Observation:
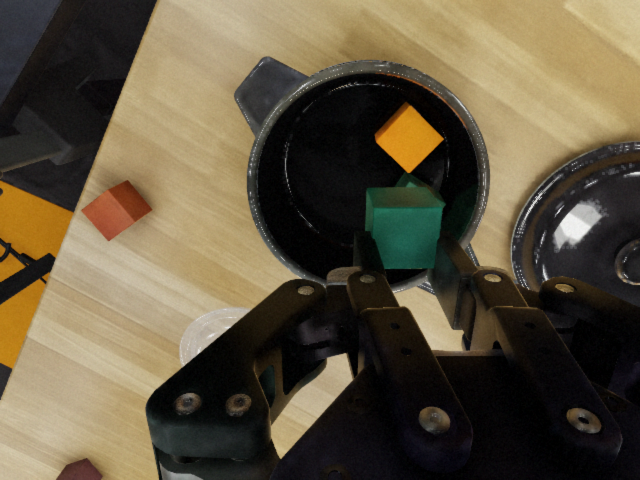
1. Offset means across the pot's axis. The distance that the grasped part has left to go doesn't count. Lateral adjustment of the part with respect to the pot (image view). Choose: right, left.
Left
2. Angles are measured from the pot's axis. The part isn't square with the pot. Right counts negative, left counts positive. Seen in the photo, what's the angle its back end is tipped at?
-5°
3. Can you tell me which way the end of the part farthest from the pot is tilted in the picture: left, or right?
Right
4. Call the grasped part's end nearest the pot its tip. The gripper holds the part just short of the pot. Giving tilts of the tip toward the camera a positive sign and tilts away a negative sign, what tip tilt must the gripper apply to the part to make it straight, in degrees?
-3°
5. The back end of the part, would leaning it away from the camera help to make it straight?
No
